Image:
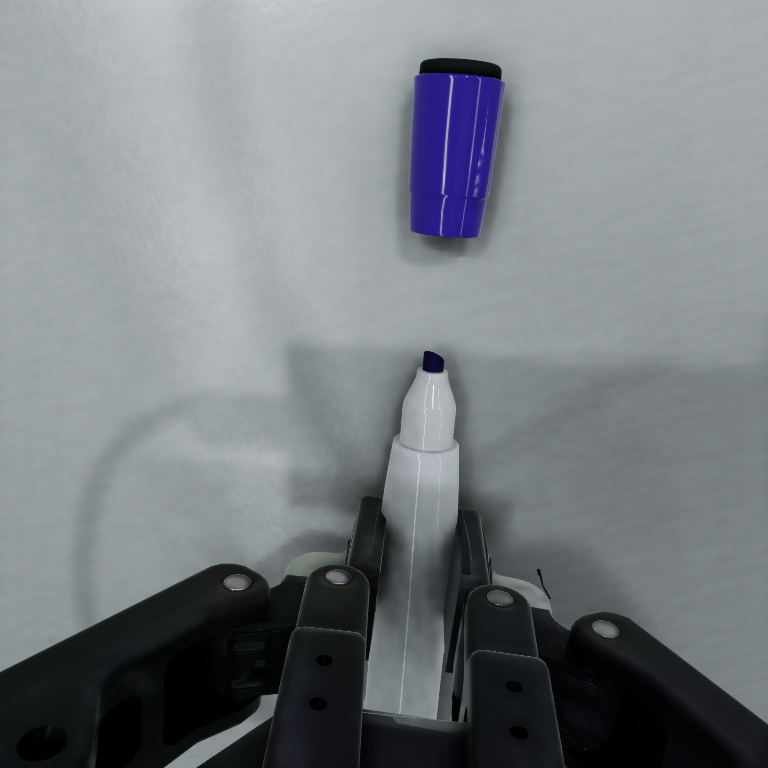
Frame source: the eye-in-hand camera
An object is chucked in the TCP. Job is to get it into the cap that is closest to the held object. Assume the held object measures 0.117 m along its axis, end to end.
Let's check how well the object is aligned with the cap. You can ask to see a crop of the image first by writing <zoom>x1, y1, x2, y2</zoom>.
<zoom>260, 180, 590, 510</zoom>
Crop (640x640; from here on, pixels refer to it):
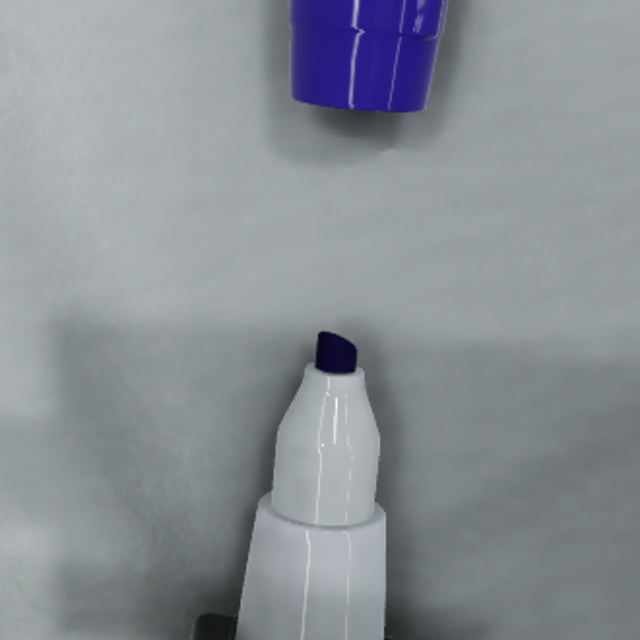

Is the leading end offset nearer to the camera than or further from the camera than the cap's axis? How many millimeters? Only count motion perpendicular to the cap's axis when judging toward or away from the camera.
Hard to tell from this view: probably between 4.0 mm nearer and 6.0 mm further. I'd look again from closer, or from another side.

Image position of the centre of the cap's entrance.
(357, 103)

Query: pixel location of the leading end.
(334, 330)

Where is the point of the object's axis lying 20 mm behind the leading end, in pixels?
(318, 495)

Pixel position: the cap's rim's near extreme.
(357, 109)

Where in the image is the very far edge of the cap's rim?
(358, 98)

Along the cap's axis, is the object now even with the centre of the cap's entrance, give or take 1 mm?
no

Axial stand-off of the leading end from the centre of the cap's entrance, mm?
25.6 mm

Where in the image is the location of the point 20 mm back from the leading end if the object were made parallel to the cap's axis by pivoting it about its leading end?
(317, 494)

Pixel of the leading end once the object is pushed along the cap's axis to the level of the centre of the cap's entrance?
(356, 102)

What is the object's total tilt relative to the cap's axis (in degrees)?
1
